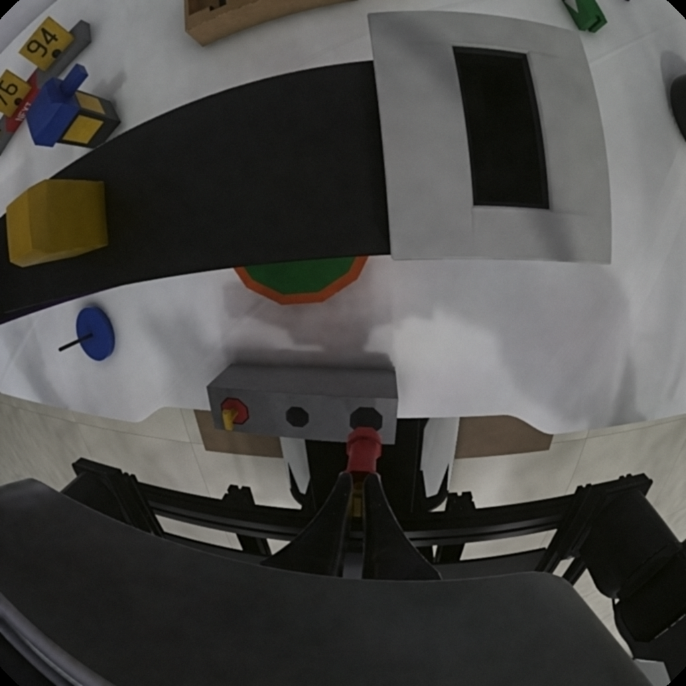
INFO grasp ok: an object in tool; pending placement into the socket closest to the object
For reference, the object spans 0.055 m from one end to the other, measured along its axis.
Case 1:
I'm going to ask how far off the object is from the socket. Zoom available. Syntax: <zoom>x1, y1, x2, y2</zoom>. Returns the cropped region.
<zoom>260, 350, 450, 540</zoom>
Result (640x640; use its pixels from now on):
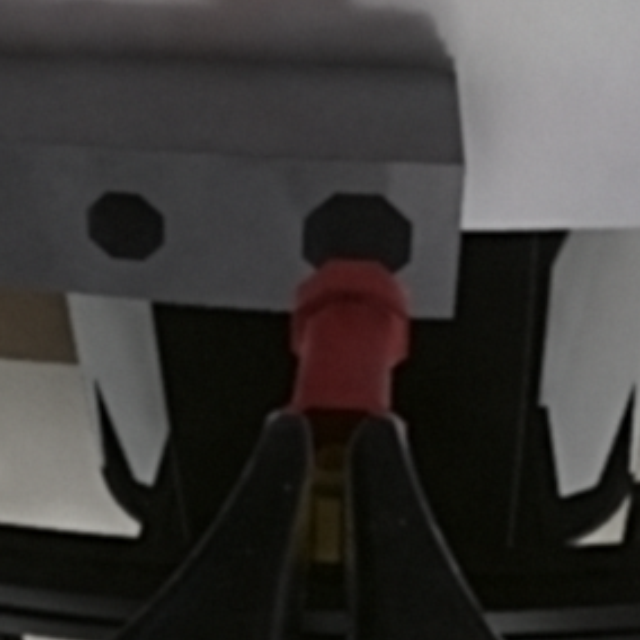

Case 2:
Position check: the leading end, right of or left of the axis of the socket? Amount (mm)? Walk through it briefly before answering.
Leading end at [352, 304], socket at [356, 240]
Gap along the axis ≈ 26.3 mm
Pushed straight in, it lands at [359, 225]
Its miss has a component of 1.4 px right
Scale that way ≈ 5.16 px/mm
Offset = 1.4 / 5.16 = 0.3 mm
Answer: Right, 0.3 mm

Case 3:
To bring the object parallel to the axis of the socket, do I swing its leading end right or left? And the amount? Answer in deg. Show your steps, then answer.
Leading end at [352, 304]
50 mm back along its center line: [330, 506]
If it were straight, that would be at [333, 513]
The difference has a component of 3.2 px left
At about 7.46 px/mm, that's 3.2 / 7.46 = 0.4 mm
Its rear end leans asin(0.4 / 50) = 0° that way
Answer: 0 deg

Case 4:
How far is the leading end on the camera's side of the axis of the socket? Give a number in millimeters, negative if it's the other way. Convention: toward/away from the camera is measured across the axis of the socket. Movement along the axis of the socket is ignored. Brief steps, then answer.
Leading end at [352, 304], socket at [356, 240]
Gap along the axis ≈ 26.3 mm
Pushed straight in, it lands at [359, 225]
Its miss has a component of 15.4 px closer to the camera
Scale that way ≈ 4.35 px/mm
Offset = 15.4 / 4.35 = 3.5 mm
Answer: 3.5

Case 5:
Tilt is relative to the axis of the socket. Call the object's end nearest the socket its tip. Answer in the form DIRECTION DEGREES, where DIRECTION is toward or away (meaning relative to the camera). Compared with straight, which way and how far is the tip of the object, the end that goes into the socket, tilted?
away 2

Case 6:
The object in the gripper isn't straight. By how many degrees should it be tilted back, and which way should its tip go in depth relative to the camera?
2°, tip toward the camera
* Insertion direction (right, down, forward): [0.11, -0.32, 0.94]
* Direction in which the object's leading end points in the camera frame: [0.12, -0.29, 0.95]
